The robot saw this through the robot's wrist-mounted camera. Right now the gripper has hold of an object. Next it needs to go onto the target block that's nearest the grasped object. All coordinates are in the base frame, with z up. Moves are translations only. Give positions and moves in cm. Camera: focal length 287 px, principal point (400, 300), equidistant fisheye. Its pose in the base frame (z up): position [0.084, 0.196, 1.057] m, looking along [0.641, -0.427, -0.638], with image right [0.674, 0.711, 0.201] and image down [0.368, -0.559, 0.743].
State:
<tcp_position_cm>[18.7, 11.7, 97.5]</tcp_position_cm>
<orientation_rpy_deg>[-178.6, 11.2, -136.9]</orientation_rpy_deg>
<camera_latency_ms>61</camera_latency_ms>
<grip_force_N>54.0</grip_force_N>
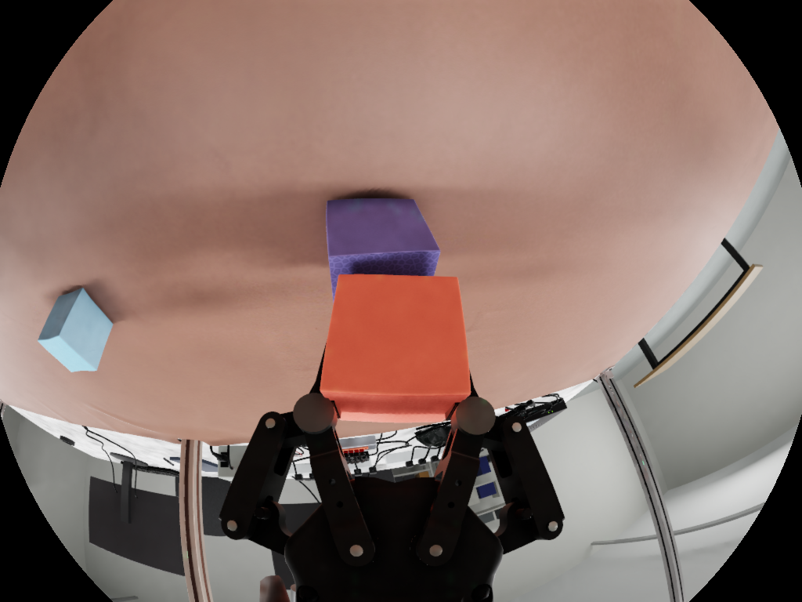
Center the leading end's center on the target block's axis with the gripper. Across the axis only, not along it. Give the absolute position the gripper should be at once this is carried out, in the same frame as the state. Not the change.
[18.1, 11.5, 97.5]

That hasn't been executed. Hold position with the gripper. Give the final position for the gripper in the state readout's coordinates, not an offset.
[18.7, 11.7, 97.5]
